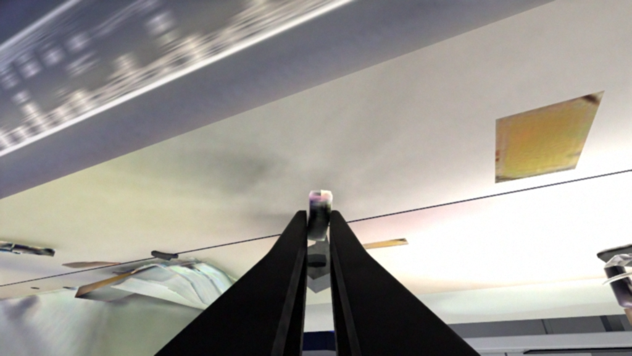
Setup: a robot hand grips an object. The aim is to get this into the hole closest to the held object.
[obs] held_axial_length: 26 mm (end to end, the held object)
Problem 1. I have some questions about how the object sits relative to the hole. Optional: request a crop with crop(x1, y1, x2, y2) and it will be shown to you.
crop(240, 160, 360, 280)
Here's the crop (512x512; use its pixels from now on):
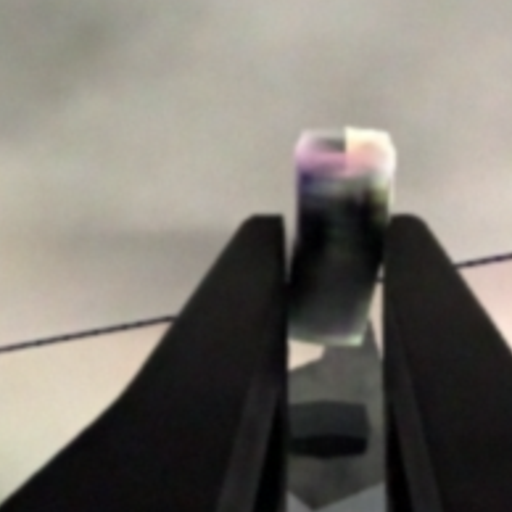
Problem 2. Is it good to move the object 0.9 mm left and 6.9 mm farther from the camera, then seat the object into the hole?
No. That move goes the wrong way. Tilt the object's tail end 6 degrees left and 8 degrees closer to the camera, pivoting on its leading end. Move the object 0.9 mm left and 6.9 mm closer to the camera. Then push it straight in.
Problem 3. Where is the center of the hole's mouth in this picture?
(325,429)
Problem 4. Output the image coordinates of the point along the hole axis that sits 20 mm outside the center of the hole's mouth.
(317,356)
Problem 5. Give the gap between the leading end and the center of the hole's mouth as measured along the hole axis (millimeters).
8.9 mm
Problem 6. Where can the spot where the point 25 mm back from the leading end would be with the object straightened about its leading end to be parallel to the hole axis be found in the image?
(313,202)
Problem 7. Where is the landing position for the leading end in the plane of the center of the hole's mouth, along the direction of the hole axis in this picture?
(328,356)
